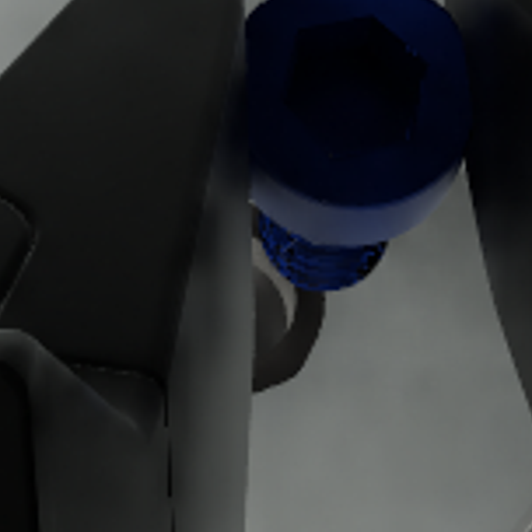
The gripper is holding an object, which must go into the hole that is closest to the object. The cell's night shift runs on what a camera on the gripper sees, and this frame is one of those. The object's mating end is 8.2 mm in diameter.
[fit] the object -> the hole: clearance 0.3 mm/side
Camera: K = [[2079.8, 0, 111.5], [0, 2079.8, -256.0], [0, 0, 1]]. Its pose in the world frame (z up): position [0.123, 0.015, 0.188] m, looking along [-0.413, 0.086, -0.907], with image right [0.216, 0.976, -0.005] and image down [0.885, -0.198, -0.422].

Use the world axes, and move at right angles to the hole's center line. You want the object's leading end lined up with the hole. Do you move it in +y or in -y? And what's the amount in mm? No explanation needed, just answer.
-y, 5.4 mm
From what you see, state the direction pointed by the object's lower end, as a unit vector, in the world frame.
[0.05, 0.02, -1.00]
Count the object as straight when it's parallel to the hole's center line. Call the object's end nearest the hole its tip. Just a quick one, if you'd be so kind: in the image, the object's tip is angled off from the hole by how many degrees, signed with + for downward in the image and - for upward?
+2°
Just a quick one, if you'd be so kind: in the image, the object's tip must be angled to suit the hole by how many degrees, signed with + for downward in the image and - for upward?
-2°
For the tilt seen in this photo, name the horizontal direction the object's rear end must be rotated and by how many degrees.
Right, 2°
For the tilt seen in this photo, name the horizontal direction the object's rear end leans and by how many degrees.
Left, 2°
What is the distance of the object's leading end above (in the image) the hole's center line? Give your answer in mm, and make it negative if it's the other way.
+1.9
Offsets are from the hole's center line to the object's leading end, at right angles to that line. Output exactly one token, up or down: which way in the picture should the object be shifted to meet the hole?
down
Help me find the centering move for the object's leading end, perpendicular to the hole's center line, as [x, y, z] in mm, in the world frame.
[0.7, -5.4, 0.0]
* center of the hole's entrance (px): (231, 295)
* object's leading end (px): (322, 225)
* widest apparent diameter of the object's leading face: 134 px
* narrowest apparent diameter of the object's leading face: 127 px
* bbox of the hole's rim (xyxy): [167, 230, 296, 362]
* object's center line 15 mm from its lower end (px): (337, 157)
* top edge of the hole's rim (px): (230, 230)
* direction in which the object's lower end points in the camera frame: [0.04, 0.46, 0.89]
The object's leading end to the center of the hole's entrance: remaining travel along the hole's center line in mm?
Hard to tell when looking along the axis: roughly 8 to 23 mm. A side view would settle it.
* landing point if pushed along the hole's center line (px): (305, 267)
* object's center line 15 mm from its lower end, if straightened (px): (345, 169)
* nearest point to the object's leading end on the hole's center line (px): (241, 256)
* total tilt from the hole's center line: 3°
